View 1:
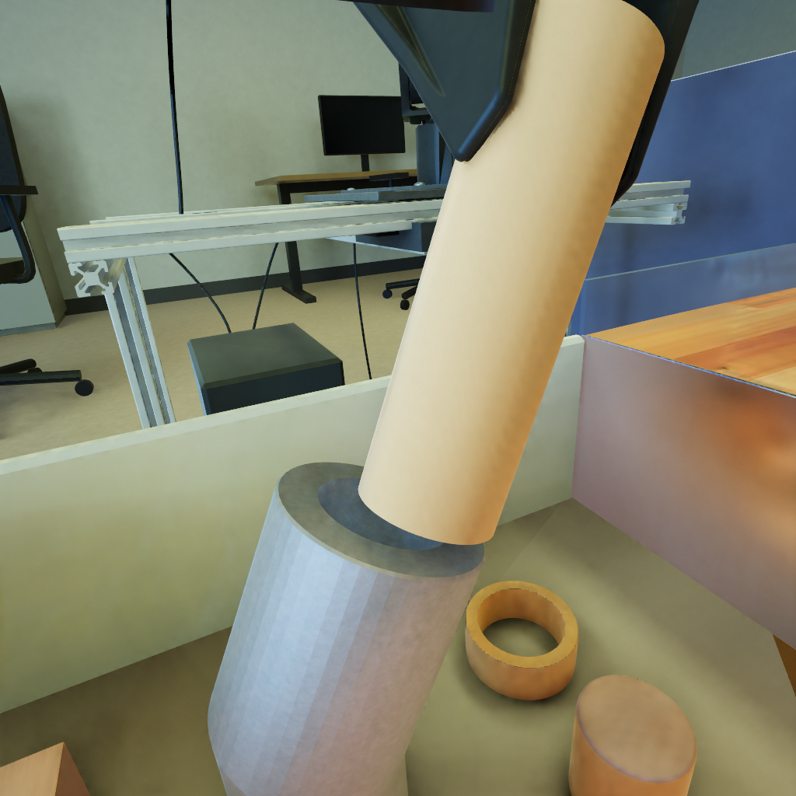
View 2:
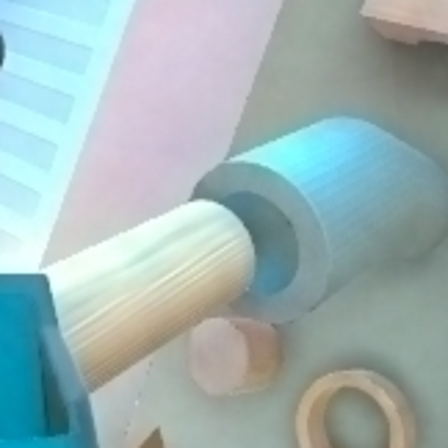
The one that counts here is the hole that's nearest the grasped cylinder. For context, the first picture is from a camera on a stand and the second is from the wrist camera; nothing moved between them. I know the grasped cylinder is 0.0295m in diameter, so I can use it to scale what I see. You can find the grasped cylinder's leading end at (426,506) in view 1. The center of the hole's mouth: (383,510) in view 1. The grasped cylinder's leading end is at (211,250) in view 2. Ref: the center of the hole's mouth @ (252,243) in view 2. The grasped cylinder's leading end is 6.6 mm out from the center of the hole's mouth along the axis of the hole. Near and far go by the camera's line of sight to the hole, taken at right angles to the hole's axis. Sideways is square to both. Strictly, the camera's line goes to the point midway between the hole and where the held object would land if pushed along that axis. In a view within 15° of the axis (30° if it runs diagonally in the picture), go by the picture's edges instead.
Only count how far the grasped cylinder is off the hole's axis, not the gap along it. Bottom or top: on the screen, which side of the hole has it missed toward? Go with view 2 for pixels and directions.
top

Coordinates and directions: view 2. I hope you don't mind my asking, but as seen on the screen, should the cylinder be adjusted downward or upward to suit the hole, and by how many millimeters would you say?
Downward, 3.9 mm

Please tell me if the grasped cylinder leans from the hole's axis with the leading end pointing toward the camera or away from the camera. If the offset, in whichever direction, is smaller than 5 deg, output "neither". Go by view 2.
neither

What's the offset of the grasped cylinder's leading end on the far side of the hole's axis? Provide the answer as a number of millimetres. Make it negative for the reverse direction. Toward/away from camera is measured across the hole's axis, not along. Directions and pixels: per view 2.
9.1

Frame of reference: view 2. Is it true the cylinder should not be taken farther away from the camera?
Yes
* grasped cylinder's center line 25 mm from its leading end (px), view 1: (462,394)
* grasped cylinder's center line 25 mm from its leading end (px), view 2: (155,281)
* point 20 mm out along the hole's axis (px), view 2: (209,268)
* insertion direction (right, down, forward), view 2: [0.64, -0.24, 0.73]
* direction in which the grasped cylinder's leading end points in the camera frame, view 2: [0.61, -0.22, 0.76]
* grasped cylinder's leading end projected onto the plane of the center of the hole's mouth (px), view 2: (224,243)
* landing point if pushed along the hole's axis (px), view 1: (415,534)

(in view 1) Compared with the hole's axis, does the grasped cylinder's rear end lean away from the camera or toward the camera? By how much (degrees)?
1 deg away
